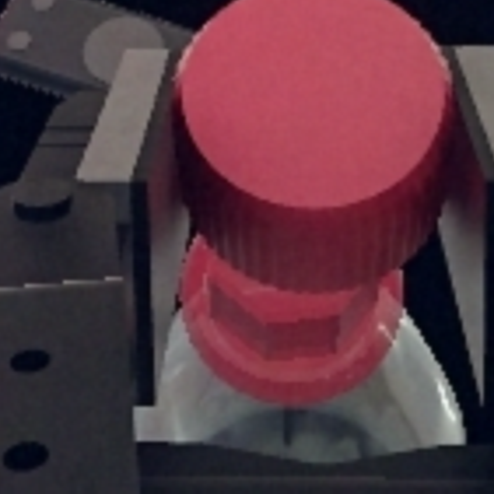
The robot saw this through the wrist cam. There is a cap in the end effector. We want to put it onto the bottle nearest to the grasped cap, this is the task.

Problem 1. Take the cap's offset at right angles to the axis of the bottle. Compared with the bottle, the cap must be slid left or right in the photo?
Left
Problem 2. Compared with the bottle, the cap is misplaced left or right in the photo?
Right
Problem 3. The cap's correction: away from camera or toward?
Away from the camera.
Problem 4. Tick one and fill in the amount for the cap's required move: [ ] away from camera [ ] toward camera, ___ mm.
Away from camera, 8.0 mm
